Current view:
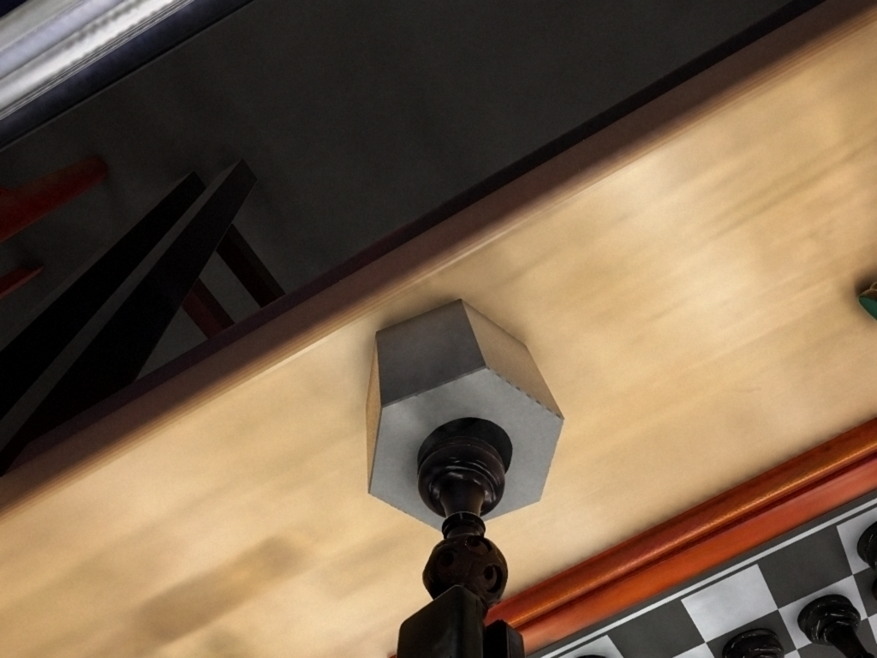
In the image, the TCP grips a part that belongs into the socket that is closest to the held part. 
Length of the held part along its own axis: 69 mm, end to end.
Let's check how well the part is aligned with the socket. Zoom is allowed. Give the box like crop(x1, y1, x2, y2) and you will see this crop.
crop(300, 340, 600, 640)
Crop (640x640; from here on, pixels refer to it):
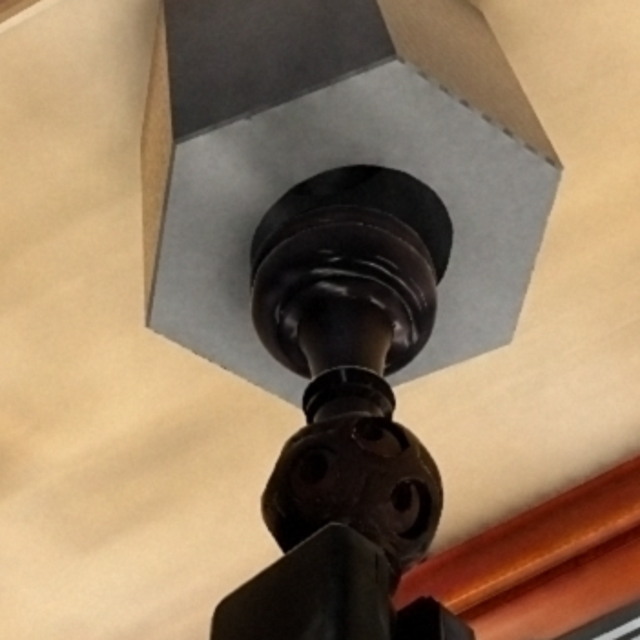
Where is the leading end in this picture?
(342, 276)
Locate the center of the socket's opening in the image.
(353, 250)
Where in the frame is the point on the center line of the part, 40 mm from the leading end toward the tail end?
(349, 482)
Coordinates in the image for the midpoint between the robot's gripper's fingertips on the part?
(347, 607)
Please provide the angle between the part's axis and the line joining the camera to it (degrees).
39 degrees
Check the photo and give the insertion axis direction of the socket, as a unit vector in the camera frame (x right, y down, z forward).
[-0.12, -0.45, 0.89]
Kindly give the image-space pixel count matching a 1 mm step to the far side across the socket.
5.1
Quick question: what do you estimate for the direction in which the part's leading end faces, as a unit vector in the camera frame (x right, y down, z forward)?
[0.01, -0.44, 0.90]
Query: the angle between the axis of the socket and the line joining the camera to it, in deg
40 degrees
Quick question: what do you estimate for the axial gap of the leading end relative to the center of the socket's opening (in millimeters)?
2 mm
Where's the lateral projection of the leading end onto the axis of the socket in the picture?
(355, 258)
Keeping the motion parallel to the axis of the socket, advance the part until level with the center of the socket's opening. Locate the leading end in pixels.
(340, 268)
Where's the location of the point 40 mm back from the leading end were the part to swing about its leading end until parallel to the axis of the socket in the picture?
(391, 483)
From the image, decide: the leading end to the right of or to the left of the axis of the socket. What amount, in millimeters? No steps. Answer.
Left, 2 mm
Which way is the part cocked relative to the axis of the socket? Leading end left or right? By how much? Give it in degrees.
Right, 7 degrees
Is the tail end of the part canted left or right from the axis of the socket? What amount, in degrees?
Left, 7 degrees
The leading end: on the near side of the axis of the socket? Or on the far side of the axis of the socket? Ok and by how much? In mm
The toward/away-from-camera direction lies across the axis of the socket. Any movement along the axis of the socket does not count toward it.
Far side, 3 mm
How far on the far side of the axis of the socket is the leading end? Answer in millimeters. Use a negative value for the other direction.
3
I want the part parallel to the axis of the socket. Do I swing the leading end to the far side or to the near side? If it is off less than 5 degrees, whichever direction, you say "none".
none
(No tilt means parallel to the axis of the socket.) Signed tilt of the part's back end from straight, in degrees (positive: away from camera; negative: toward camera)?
-2°
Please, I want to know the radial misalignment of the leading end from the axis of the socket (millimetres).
4 mm
